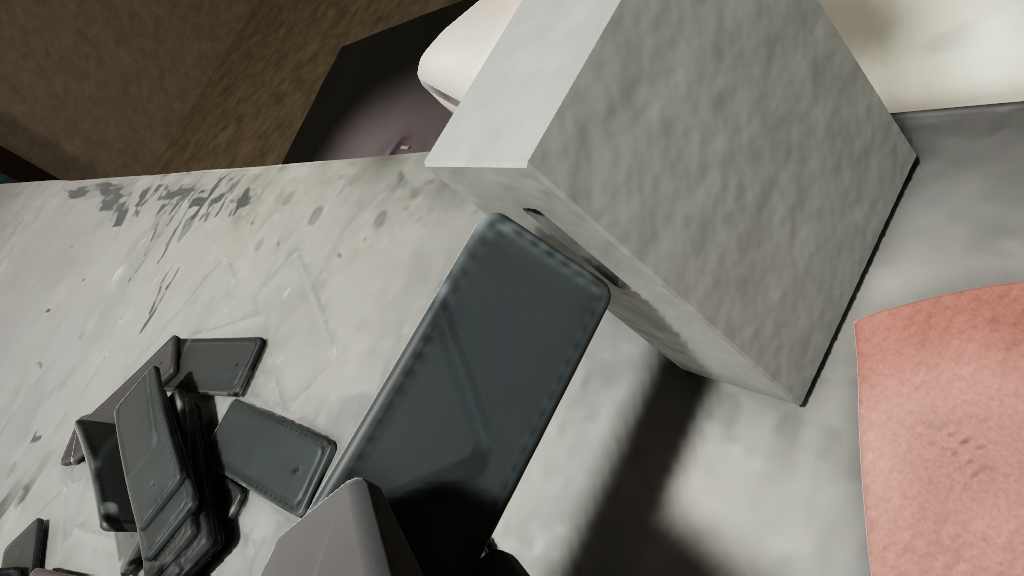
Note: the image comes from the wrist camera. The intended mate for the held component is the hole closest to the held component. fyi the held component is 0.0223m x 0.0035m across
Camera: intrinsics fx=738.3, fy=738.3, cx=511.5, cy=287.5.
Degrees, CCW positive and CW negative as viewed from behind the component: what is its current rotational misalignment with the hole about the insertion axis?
21°
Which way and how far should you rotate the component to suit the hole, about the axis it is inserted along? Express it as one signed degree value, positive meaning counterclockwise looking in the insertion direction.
-21°
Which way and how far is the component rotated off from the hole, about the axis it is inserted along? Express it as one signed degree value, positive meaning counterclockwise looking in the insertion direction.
+21°
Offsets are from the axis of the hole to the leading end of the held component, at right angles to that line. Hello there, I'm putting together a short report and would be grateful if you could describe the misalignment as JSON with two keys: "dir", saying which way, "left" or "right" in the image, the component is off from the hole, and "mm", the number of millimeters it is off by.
{"dir": "left", "mm": 3.7}
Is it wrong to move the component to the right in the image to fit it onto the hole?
No
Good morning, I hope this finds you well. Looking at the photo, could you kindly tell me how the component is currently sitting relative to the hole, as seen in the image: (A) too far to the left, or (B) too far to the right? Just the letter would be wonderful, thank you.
A
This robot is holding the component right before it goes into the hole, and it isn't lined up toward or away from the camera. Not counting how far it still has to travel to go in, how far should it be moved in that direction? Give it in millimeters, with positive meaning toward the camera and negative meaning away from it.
-4.3 mm
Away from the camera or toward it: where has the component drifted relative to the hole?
Toward it
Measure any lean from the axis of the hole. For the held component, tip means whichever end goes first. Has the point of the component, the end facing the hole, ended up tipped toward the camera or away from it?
Away from it
